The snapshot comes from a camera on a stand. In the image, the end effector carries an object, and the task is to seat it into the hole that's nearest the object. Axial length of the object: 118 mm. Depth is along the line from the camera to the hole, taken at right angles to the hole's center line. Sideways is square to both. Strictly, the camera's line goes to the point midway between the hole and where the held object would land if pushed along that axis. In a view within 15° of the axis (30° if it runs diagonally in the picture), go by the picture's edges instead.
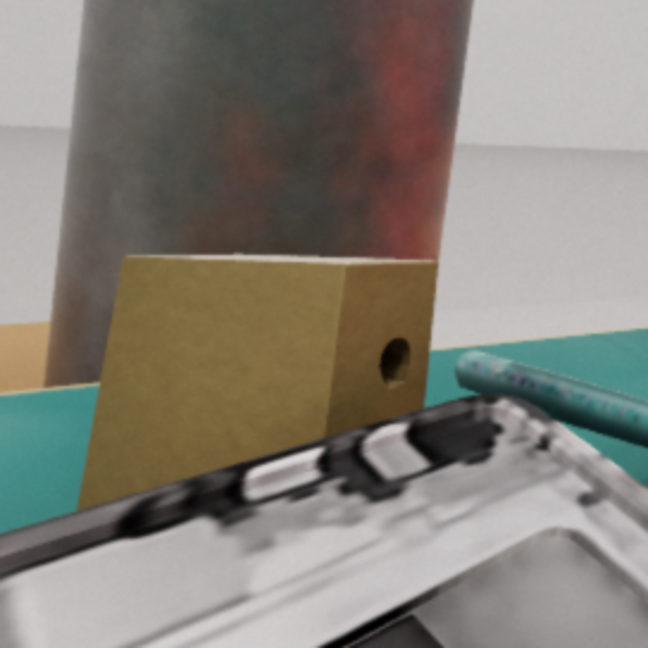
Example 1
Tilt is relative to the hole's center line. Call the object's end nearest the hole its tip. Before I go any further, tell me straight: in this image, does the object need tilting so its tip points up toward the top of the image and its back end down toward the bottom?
No
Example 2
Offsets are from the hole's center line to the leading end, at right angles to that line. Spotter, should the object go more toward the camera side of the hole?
Yes
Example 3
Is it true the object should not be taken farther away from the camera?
Yes
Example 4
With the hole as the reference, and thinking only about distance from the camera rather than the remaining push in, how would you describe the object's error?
Further from the camera than the target
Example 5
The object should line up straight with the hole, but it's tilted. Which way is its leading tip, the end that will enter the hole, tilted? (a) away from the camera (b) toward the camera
b
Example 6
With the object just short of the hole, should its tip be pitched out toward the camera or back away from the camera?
Back away from the camera
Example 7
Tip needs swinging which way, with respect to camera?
Away from the camera.
